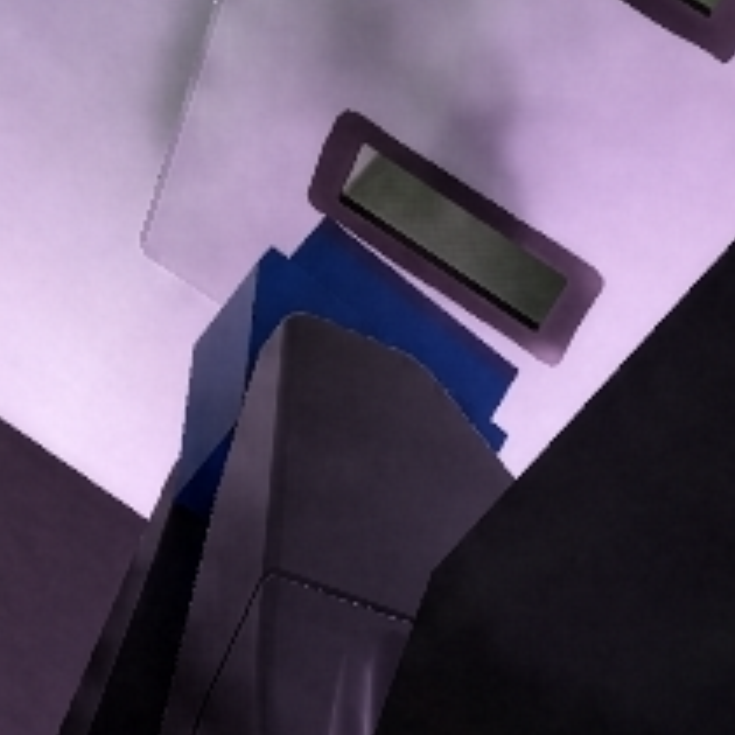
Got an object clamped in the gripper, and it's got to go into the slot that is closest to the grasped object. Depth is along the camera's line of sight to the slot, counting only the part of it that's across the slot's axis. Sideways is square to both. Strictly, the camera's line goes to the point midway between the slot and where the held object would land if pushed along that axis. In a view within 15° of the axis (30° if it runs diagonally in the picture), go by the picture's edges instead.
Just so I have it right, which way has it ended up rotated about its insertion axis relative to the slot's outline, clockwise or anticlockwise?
Clockwise

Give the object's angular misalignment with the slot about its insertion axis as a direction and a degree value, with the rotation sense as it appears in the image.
clockwise 9 deg

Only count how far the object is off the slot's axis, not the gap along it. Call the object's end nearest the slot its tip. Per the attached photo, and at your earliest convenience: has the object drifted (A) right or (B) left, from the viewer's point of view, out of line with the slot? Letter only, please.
A

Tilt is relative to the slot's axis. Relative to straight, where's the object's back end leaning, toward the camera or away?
It's leaning toward the camera.

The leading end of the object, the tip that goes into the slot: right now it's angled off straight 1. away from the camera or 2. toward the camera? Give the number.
1

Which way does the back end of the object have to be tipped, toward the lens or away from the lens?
Away from the lens
